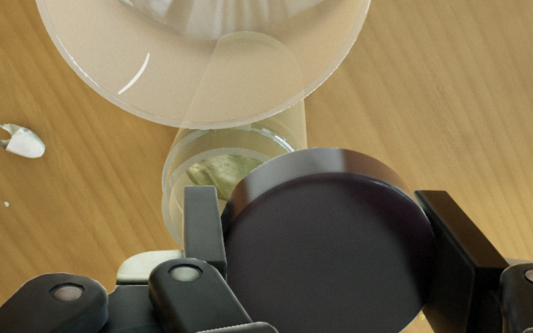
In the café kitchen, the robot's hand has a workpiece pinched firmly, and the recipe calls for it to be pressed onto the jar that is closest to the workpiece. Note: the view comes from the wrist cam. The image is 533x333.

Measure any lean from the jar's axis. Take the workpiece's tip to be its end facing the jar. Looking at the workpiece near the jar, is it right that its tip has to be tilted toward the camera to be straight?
Yes
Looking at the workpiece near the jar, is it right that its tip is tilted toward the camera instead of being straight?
No
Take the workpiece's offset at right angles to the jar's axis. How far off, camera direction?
16.3 mm too close to the camera.
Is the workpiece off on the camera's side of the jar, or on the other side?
the camera's side
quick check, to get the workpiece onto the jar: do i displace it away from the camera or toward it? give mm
away from the camera, 16.3 mm
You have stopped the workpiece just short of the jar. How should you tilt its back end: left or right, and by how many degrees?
Left, 7°
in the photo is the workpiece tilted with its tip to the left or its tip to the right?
left
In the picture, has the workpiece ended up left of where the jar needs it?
No
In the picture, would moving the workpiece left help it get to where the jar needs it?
Yes
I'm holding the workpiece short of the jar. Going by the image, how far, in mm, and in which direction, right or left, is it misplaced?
19.7 mm, right
